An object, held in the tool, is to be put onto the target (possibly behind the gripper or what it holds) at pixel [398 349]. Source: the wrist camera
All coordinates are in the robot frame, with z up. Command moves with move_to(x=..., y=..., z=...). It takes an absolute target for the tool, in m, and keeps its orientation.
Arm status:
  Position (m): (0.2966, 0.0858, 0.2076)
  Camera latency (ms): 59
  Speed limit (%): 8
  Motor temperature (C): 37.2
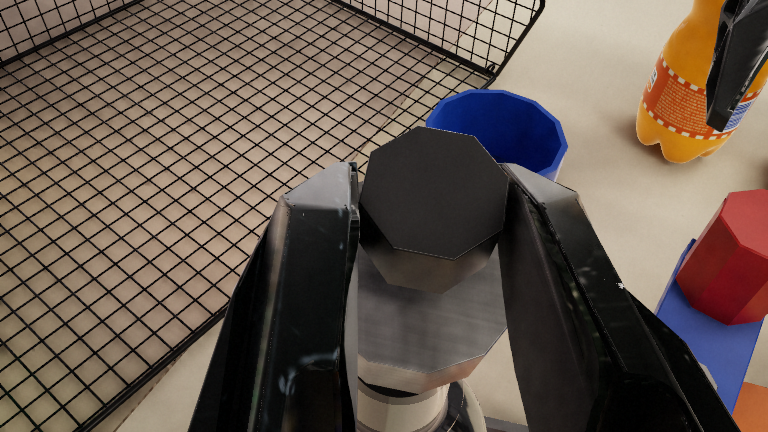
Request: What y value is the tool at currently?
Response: 0.0858
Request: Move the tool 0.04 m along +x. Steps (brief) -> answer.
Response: Now at (0.2966, 0.0858, 0.2076)
Move by (0.0400, 0.0000, 0.0000)
x: 0.2966 + 0.0400 = 0.3366
y: 0.0858 + 0.0000 = 0.0858
z: 0.2076 + 0.0000 = 0.2076
Answer: move_to(x=0.3366, y=0.0858, z=0.2076)
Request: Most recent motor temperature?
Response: 37.2 C
